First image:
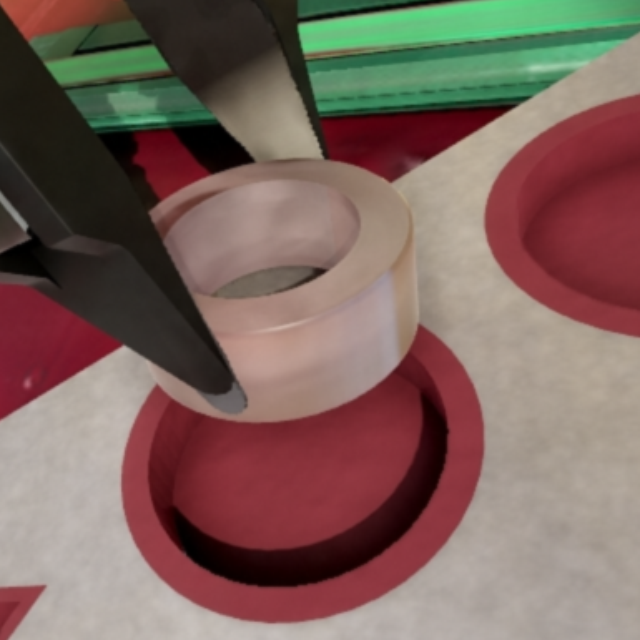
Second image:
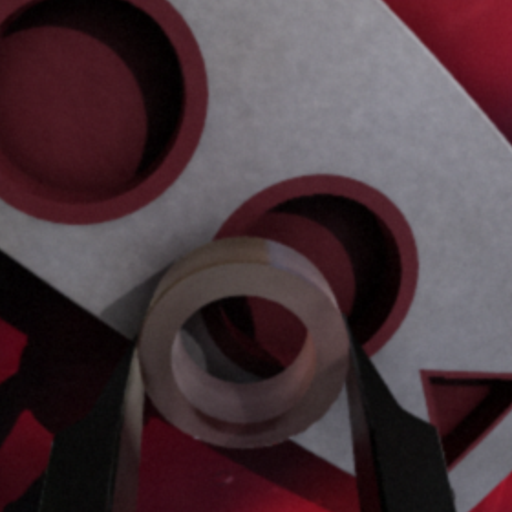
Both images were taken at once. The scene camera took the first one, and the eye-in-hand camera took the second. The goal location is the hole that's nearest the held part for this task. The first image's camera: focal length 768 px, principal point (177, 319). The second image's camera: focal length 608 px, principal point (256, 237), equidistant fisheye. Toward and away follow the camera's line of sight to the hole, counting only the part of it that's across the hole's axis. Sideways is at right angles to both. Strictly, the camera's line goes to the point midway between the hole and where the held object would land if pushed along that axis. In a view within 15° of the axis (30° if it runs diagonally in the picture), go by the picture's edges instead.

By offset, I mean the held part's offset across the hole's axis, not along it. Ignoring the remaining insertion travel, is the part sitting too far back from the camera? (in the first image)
Yes.
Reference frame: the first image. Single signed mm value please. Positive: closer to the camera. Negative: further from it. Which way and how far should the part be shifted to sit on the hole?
17.3
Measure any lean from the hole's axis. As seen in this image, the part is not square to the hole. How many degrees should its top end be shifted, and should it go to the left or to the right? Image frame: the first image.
9 degrees, to the left
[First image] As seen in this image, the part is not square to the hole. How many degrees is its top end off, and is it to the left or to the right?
9 degrees, to the right
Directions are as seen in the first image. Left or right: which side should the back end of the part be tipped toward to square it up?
Left
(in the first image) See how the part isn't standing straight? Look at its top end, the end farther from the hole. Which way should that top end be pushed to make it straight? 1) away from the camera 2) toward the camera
2
